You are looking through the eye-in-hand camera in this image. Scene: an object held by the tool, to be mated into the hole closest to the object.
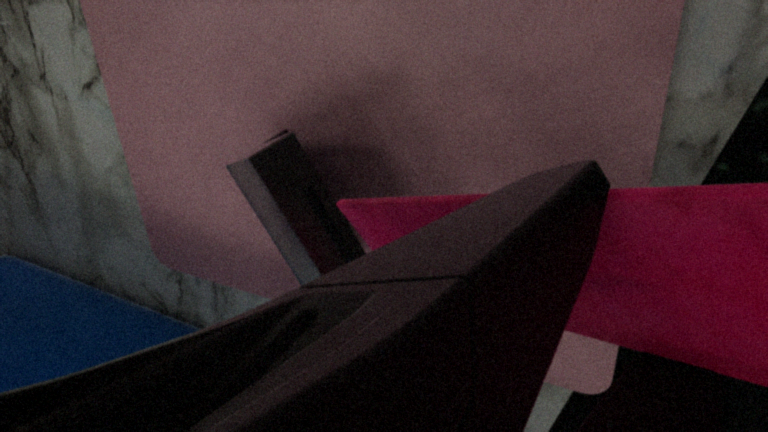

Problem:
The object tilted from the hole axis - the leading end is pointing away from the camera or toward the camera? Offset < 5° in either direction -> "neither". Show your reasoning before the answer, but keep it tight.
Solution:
If it were straight, the object would be seen about 22° from end-on
It's seen about 22° from end-on
Its tail end leans 22 - 22 = 0°
Final answer: neither
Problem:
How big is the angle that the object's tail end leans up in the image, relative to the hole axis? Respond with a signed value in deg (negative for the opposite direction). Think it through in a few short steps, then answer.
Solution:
Leading end at (370, 242)
50 mm back along its center line: (468, 256)
If it were straight, that would be at (467, 259)
The difference has a component of 3.4 px up in the image
At about 5.34 px/mm, that's 3.4 / 5.34 = 0.6 mm
Its tail end leans asin(0.6 / 50) = 1° that way, so its leading end points down in the image
Final answer: +1
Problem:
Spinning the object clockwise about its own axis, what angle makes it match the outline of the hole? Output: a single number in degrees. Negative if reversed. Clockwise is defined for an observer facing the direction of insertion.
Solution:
+8
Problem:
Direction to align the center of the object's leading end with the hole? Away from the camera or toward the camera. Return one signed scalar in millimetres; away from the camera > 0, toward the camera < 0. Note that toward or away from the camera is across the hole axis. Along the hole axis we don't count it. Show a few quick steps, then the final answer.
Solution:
Leading end at (370, 242), hole at (332, 230)
Gap along the axis ≈ 24.4 mm
Pushed straight in, it lands at (340, 237)
Its miss has a component of 9.5 px away from the camera
Scale that way ≈ 3.18 px/mm
Offset = 9.5 / 3.18 = 3.0 mm
Final answer: -3.0
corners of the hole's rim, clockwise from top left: (301, 190), (311, 184), (361, 267), (352, 274)
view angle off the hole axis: 18°
